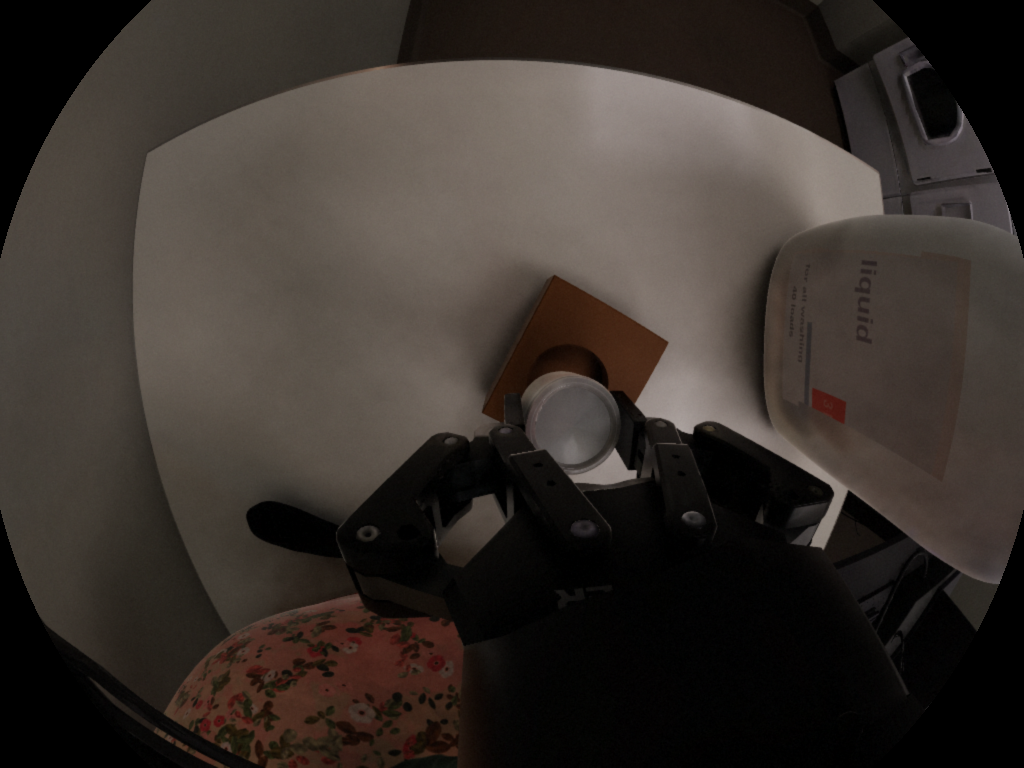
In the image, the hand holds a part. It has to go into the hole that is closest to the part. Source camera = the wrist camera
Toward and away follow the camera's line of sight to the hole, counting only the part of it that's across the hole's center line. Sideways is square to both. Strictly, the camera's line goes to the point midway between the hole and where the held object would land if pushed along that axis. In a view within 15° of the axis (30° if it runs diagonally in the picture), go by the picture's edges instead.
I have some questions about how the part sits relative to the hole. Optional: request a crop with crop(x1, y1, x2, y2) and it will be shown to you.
crop(460, 320, 640, 500)
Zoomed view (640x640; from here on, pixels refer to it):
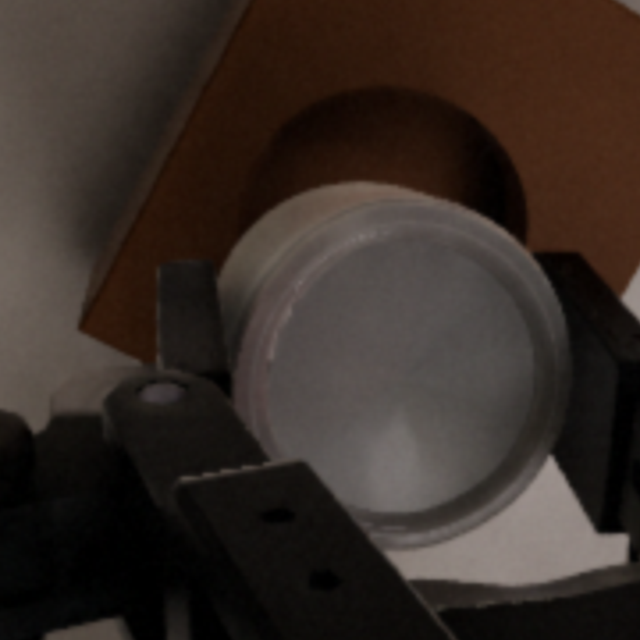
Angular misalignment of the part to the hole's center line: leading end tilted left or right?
Left
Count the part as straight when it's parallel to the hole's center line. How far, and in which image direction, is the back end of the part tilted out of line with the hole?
3.8° to the right
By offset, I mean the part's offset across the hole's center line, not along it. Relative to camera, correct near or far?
Near
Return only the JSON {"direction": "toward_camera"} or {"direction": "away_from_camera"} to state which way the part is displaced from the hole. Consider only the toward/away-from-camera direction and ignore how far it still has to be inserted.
{"direction": "away_from_camera"}
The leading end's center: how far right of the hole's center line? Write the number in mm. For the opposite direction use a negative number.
-10
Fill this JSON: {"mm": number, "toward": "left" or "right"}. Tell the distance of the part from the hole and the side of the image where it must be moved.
{"mm": 10, "toward": "right"}
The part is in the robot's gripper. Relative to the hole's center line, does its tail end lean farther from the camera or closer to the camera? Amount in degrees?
5.6 degrees closer
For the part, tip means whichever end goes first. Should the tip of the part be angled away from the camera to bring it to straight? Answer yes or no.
no
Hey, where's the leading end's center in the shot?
(362, 344)
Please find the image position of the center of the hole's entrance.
(382, 236)
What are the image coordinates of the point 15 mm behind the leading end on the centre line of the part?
(380, 367)
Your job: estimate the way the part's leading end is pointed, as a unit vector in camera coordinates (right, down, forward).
[-0.02, -0.11, 0.99]
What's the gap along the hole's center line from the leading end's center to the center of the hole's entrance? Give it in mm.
23 mm
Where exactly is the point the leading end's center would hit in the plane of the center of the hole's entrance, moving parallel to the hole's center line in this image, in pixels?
(341, 297)
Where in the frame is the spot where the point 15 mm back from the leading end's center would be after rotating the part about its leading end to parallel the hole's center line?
(378, 381)
